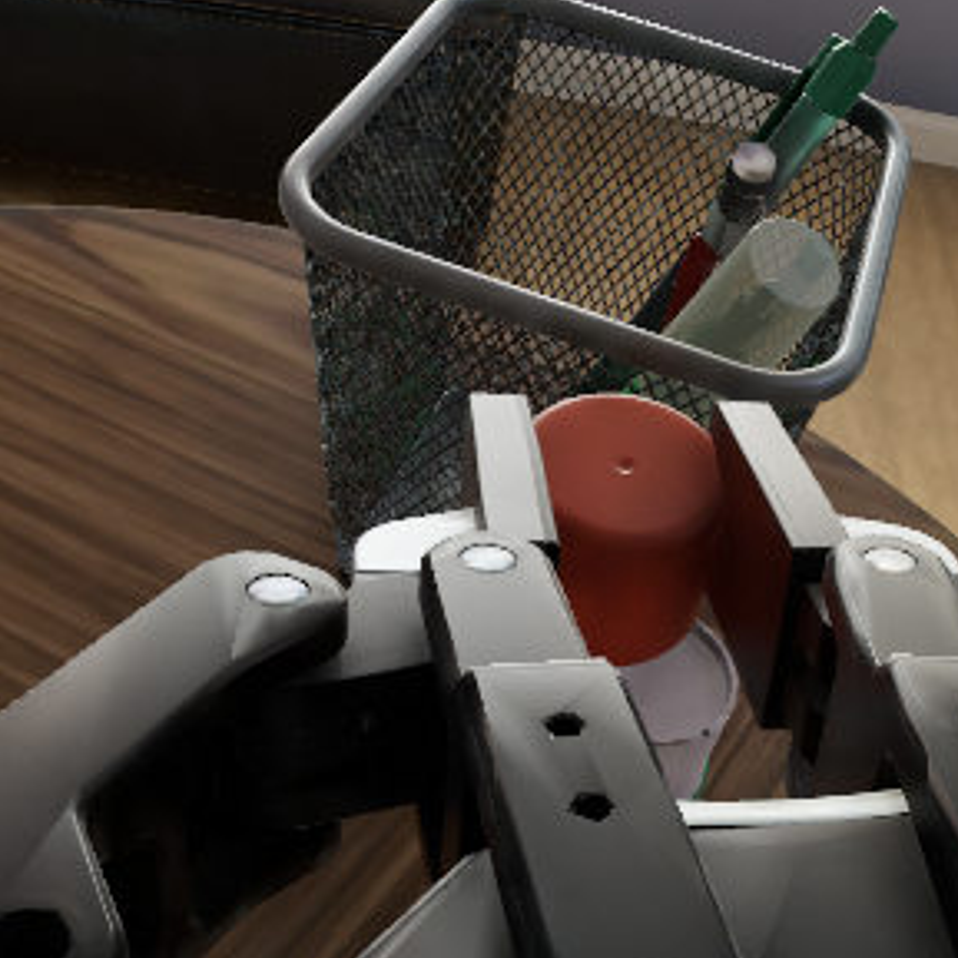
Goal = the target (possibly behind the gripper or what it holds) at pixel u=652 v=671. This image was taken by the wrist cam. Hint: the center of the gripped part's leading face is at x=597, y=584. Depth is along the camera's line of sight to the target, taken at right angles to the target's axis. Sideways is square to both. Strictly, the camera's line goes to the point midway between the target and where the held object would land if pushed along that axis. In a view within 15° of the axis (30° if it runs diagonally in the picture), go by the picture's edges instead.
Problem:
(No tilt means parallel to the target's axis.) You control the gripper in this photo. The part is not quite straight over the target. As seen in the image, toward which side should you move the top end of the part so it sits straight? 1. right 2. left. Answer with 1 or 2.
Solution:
1

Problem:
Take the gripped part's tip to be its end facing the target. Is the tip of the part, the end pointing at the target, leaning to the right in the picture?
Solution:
Yes

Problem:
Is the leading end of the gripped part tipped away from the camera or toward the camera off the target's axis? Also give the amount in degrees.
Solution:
0 deg

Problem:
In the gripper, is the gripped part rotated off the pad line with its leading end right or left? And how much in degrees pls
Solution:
left, 1 deg
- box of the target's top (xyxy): [565, 600, 738, 747]
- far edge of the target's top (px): x=675, y=607
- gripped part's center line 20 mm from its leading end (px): x=622, y=473
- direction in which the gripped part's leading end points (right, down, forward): [-0.07, 0.77, 0.64]
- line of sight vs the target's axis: 38 deg
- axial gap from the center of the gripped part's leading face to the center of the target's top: 12.2 mm
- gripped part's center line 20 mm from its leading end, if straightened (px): x=633, y=477
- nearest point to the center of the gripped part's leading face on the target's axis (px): x=675, y=615
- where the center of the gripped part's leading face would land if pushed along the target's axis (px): x=577, y=641
